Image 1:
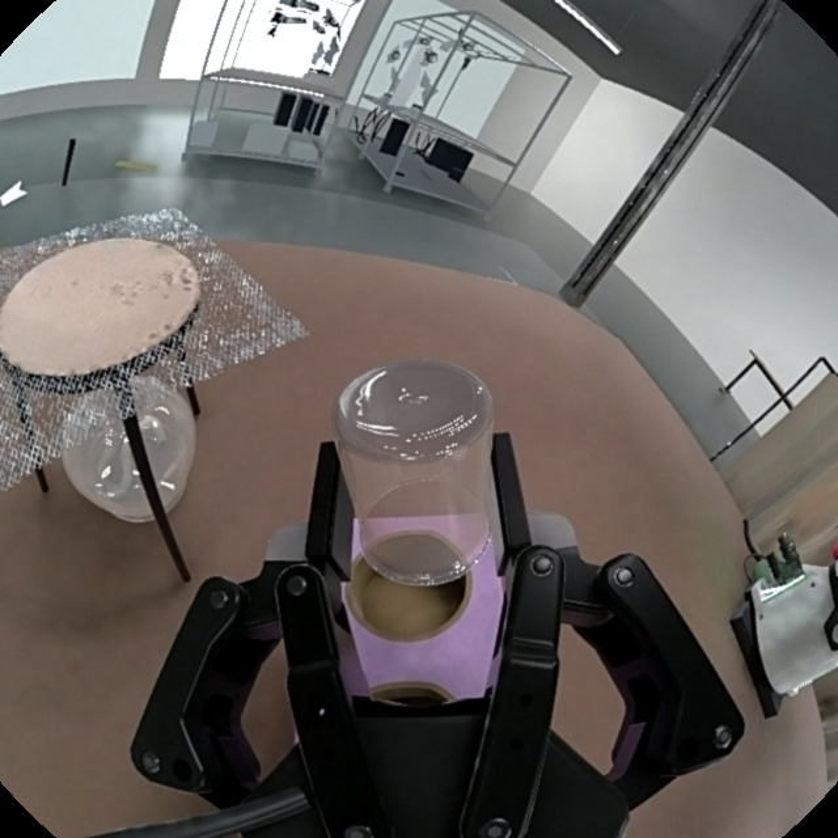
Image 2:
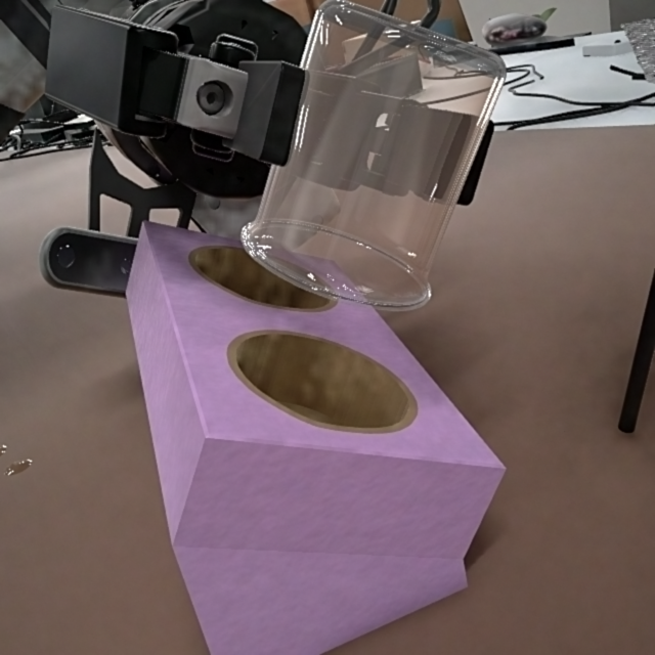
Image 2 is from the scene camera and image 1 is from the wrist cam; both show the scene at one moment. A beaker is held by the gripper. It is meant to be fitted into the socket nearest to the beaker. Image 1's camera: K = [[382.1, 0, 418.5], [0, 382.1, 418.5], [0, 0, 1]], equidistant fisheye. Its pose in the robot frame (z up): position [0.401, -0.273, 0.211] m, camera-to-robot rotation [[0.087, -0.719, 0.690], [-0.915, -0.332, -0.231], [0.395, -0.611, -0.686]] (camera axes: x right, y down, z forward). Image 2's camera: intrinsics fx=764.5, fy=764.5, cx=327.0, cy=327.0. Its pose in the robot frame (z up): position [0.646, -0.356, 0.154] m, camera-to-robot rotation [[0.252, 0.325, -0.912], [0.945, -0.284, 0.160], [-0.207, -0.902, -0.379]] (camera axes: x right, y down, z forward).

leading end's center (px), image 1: (425, 526)
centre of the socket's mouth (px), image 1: (408, 581)
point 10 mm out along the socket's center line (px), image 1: (405, 570)
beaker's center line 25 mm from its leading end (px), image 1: (420, 480)
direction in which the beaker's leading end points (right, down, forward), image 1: [0.08, 0.79, 0.60]
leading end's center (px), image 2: (335, 266)
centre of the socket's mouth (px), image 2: (323, 377)
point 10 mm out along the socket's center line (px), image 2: (334, 346)
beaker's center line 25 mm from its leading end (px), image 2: (368, 171)
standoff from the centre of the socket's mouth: 34.1 mm
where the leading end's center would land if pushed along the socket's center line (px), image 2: (295, 383)
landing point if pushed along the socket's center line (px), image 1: (431, 569)
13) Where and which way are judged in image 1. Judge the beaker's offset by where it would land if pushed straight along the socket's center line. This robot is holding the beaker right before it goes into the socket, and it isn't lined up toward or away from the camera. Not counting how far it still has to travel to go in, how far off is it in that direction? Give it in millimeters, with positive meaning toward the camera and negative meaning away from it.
-3.6 mm
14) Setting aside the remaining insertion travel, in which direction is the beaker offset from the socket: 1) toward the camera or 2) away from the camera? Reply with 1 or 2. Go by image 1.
2
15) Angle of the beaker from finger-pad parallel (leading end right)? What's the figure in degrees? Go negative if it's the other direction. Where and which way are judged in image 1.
0.2
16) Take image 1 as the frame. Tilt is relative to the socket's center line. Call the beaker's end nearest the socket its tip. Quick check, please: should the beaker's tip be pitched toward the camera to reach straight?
No
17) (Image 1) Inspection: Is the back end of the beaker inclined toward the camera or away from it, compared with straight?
The back end is inclined 1.7° away from the camera.
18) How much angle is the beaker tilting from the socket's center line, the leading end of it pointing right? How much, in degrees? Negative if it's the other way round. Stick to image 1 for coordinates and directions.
-1.2
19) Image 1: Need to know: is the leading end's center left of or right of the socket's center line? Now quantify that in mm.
10.8 mm right
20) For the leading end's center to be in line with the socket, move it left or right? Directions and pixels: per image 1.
left
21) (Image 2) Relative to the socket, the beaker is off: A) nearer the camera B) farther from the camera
A
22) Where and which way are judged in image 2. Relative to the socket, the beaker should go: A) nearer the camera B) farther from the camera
B
